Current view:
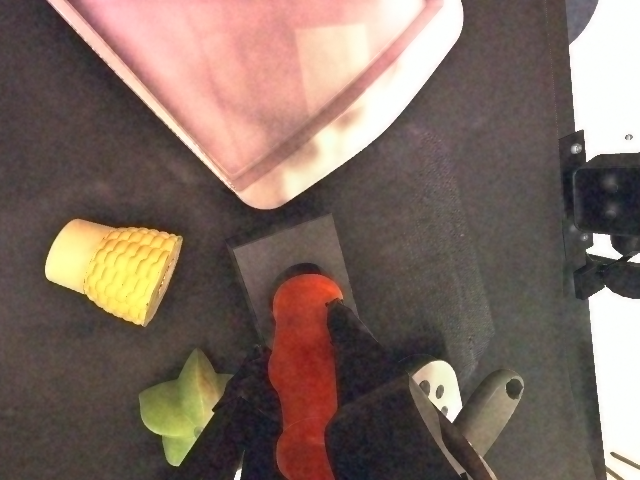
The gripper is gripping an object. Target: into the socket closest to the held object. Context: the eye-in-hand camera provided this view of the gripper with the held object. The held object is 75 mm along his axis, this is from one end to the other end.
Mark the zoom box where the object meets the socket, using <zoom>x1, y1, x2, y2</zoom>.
<zoom>210, 170, 520, 480</zoom>
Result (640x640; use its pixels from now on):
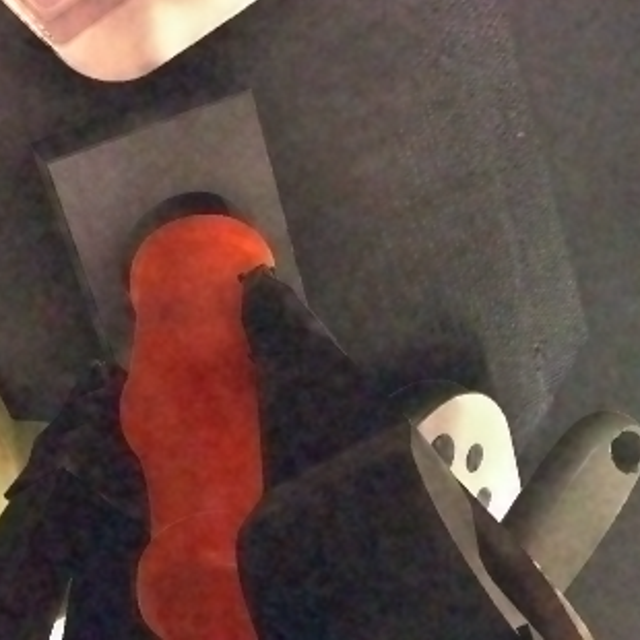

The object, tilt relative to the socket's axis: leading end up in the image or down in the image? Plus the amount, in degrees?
up, 15 degrees

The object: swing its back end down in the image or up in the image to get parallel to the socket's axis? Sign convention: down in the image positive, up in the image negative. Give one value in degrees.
-15

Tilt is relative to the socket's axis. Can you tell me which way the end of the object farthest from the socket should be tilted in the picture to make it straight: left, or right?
Right

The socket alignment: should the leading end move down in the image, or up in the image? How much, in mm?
down, 1 mm
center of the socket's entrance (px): [189, 258]
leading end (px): [203, 269]
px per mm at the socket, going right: 4.3
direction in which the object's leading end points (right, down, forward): [-0.05, -0.45, 0.89]
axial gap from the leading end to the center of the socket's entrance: 9 mm
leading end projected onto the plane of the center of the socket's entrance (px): [189, 256]
